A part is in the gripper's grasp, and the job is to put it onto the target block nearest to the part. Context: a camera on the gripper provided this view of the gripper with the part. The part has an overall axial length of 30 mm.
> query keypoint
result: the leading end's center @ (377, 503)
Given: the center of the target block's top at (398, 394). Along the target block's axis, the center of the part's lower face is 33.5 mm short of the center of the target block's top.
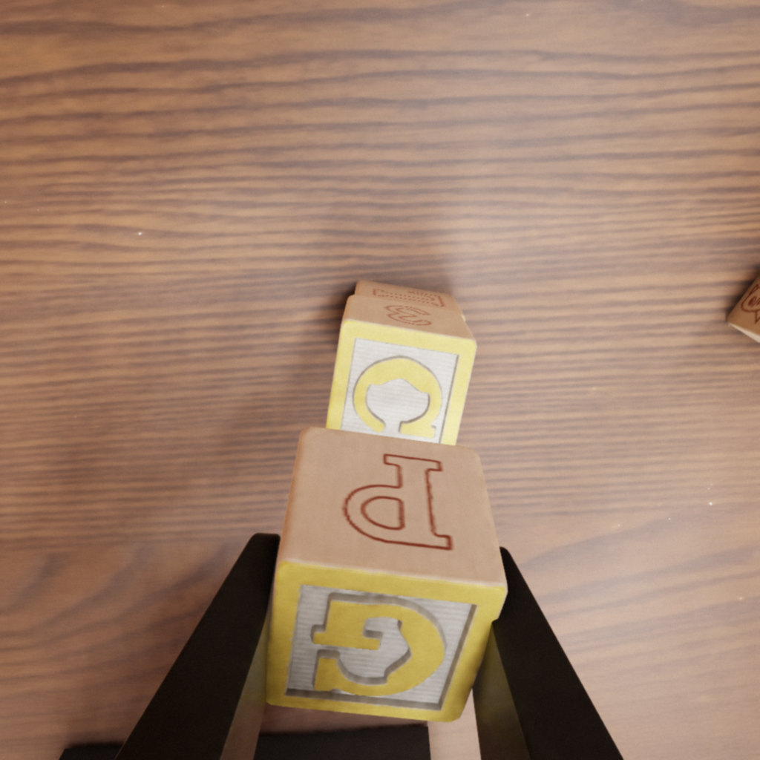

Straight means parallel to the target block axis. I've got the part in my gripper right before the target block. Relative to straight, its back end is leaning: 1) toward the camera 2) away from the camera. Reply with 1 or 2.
2
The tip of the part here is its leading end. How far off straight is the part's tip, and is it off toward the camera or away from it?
13°, toward the camera
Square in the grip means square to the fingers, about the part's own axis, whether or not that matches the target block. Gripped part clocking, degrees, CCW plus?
-5°
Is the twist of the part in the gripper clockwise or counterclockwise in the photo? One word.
clockwise
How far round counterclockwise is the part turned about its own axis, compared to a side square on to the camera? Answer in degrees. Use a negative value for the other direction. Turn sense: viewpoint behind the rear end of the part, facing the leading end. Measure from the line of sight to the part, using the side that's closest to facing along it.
-9
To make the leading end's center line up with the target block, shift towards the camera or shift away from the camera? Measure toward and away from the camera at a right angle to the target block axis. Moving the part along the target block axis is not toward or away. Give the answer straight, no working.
towards
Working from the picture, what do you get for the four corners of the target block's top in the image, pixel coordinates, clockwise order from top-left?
(341, 317), (479, 339), (452, 465), (321, 445)
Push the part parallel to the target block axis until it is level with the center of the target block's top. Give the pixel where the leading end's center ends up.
(378, 431)
